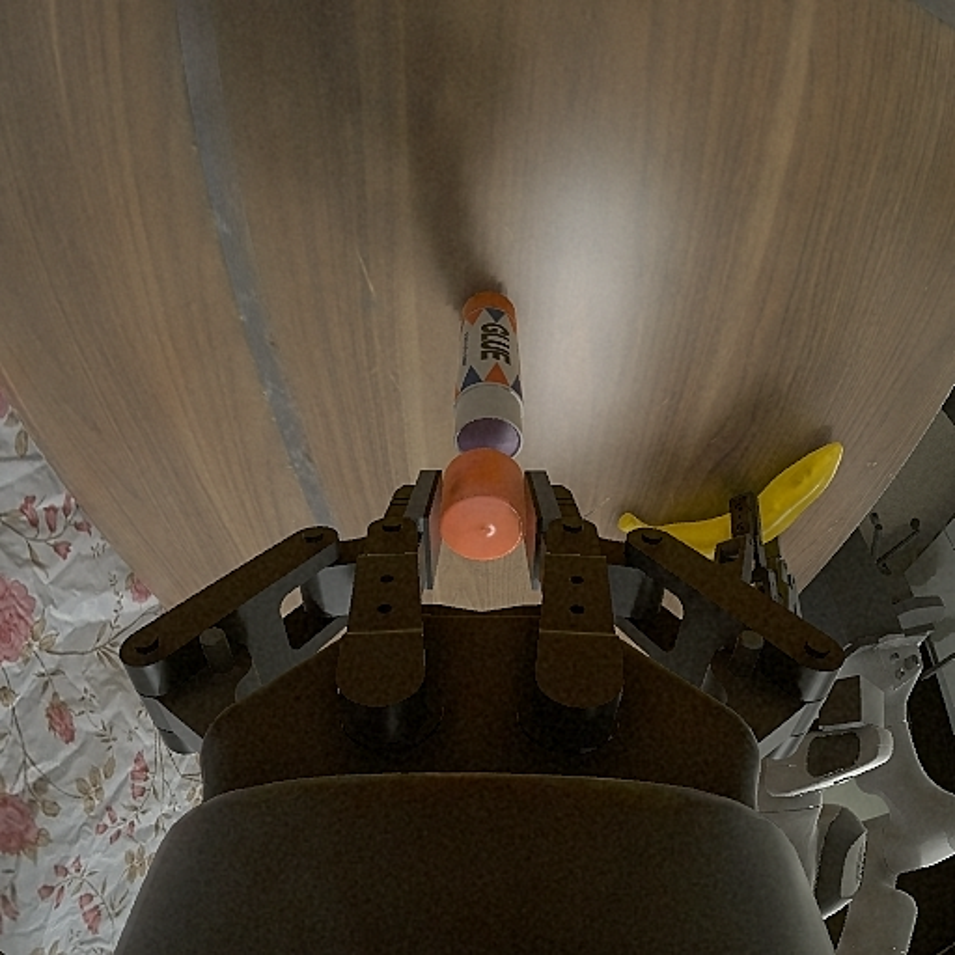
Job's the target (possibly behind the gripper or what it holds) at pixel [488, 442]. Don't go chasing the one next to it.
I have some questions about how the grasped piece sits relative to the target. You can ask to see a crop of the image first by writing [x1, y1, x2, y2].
[360, 380, 600, 620]
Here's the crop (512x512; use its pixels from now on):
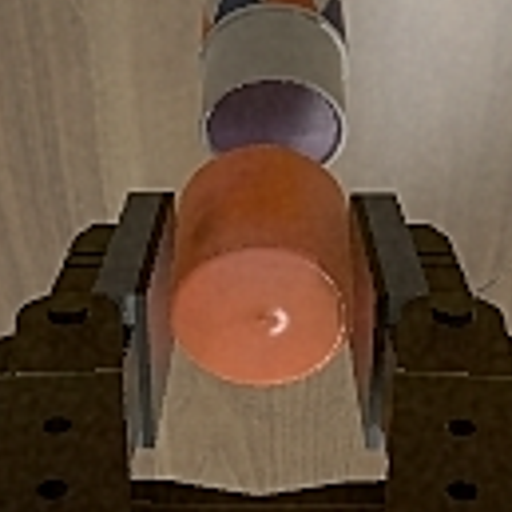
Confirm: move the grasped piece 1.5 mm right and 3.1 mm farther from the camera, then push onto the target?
No. That move goes the wrong way. Tilt the grasped piece's tail end 13° farther from the camera, pivoting on its leading end. Shift the grasped piece 1.5 mm right and 3.1 mm closer to the camera. Then slide it straight on.
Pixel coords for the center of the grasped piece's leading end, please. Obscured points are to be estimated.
(262, 219)
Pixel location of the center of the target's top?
(273, 133)
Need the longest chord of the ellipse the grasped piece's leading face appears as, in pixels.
171
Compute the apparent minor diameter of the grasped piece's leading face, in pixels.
142
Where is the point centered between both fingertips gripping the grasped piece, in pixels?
(261, 270)
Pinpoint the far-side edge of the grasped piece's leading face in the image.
(262, 287)
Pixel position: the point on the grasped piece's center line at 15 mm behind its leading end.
(261, 277)
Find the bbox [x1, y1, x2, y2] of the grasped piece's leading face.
[177, 144, 348, 287]
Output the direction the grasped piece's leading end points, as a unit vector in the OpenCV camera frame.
[0.02, -0.55, 0.83]
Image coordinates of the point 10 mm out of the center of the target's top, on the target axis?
(273, 175)
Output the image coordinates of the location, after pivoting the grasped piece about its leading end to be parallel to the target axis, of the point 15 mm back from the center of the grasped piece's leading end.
(261, 294)
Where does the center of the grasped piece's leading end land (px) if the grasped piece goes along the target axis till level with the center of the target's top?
(264, 146)
